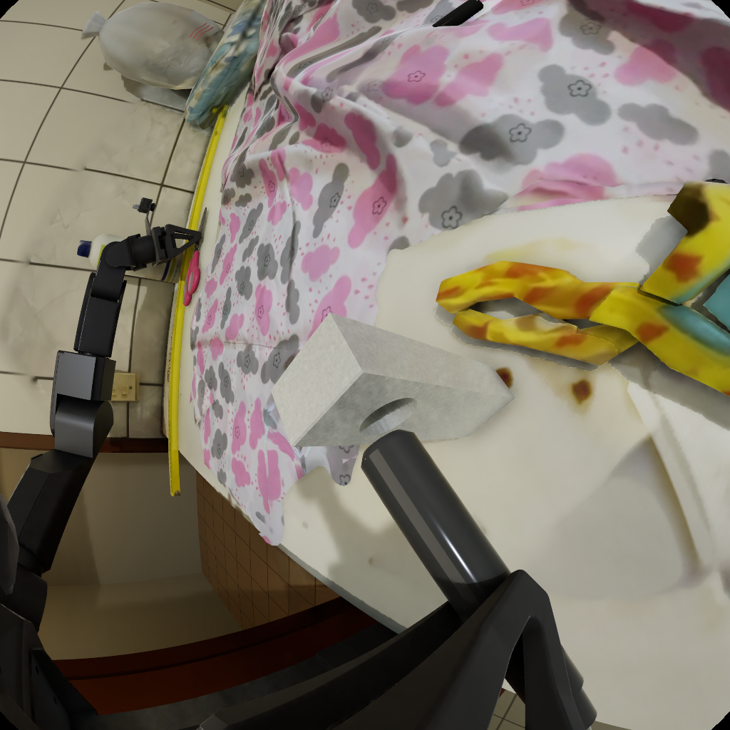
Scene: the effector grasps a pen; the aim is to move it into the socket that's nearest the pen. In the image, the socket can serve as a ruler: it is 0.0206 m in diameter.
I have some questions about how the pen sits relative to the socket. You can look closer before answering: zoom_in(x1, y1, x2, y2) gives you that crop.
zoom_in(200, 290, 590, 680)
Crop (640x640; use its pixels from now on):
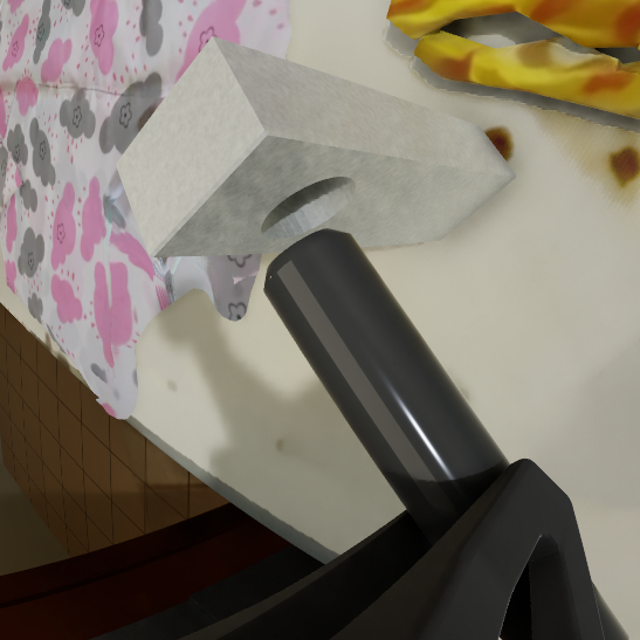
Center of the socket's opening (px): (309, 209)
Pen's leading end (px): (299, 250)
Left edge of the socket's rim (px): (262, 234)
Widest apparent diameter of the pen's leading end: 90 px
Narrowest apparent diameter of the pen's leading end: 20 px
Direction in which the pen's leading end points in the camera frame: [-0.52, -0.74, 0.43]
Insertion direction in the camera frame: [-0.42, -0.74, 0.53]
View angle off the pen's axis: 77 degrees
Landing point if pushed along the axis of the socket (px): (281, 217)
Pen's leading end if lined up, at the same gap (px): (327, 241)
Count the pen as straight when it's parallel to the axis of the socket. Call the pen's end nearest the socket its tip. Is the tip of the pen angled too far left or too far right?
Too far left
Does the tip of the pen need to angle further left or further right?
Further right
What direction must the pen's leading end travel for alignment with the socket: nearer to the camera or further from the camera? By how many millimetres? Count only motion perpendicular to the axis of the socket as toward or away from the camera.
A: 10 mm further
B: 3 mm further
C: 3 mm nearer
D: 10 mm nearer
B
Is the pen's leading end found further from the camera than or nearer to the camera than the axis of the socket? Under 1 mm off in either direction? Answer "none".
Nearer
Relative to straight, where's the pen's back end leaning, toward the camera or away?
It's leaning away from the camera.
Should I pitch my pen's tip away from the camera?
Yes.
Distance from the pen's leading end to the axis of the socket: 6 mm
